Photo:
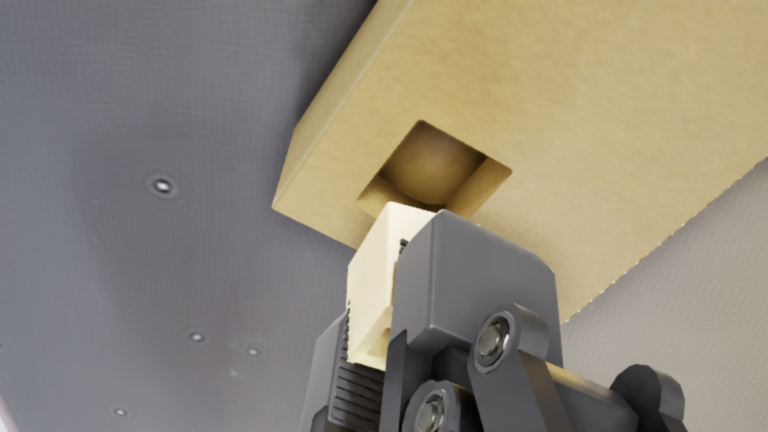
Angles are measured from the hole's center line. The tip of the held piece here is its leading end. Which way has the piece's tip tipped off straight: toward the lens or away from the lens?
Toward the lens, by 9°.
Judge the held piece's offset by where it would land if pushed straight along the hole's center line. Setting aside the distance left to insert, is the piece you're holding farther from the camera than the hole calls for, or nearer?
Farther
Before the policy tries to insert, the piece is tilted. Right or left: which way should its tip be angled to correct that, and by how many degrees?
Right, 5 degrees
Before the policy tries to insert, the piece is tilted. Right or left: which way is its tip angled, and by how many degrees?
Left, 5 degrees
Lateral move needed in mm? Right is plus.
1.8 mm
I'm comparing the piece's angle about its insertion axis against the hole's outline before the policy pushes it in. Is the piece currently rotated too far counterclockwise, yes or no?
Yes.
